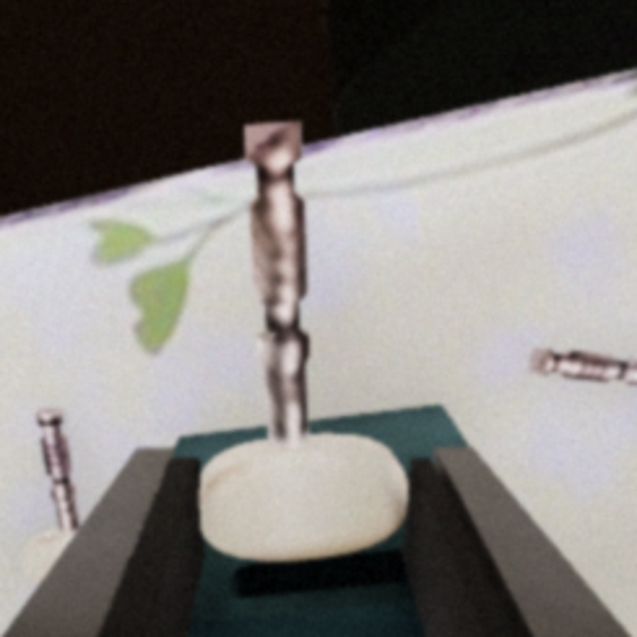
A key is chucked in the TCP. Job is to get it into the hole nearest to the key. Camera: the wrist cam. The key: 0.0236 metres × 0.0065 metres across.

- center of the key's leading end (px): [305, 550]
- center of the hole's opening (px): [338, 571]
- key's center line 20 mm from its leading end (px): [296, 383]
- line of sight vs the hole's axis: 64 degrees
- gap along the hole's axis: 2.9 mm
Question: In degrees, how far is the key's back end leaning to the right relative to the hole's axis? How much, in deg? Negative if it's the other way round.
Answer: +4
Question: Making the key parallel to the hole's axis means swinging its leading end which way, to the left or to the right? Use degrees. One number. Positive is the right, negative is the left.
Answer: +4
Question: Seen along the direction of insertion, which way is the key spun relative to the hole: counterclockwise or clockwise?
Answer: It's spun counterclockwise.
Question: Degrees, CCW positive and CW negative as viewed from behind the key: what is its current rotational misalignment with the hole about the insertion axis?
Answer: 7°
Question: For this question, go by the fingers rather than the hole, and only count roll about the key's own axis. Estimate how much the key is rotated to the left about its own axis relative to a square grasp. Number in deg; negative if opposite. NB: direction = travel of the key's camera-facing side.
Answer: -6
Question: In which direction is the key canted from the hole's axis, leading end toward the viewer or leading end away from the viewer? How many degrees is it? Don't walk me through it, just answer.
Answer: 5 degrees away
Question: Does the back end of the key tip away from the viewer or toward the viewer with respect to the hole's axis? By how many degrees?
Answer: 5 degrees toward
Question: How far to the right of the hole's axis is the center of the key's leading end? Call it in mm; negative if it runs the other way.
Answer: -3.5
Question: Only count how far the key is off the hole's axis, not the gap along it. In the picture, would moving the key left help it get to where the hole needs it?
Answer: No
